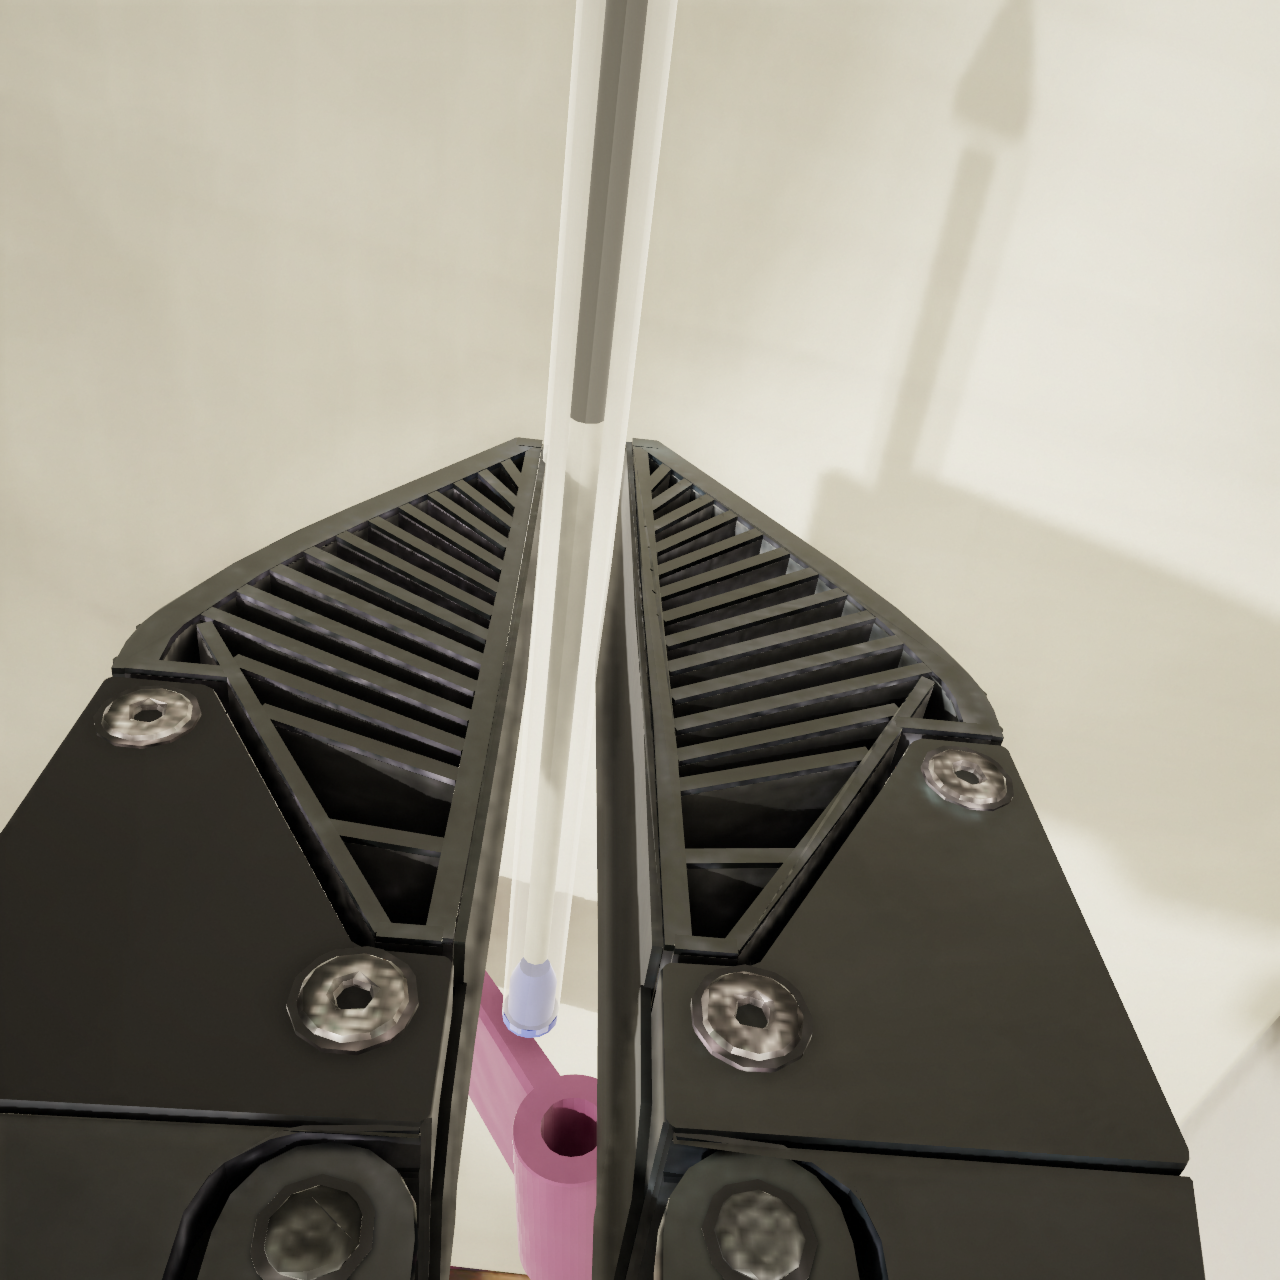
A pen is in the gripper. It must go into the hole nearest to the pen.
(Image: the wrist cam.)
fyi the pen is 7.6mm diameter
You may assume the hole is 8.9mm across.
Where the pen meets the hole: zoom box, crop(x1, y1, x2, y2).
crop(240, 840, 670, 1270)
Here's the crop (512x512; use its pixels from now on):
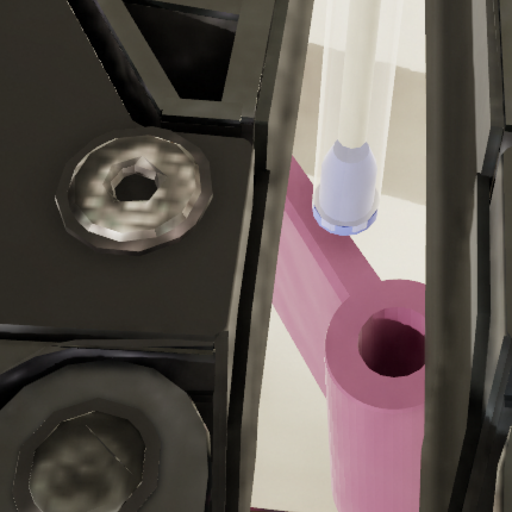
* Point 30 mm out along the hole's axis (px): (395, 169)
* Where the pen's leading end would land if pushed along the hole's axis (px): (347, 286)
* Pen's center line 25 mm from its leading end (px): (359, 58)
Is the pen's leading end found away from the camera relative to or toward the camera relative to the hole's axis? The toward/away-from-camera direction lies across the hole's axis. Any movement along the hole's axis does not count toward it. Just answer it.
Away
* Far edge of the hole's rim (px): (394, 306)
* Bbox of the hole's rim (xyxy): [357, 307, 434, 376]
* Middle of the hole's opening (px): (396, 341)
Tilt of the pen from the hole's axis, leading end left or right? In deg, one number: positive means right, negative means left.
-4.8
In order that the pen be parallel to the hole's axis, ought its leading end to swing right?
Yes
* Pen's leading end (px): (345, 213)
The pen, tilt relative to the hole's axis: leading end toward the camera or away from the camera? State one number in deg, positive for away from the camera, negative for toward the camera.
0.5
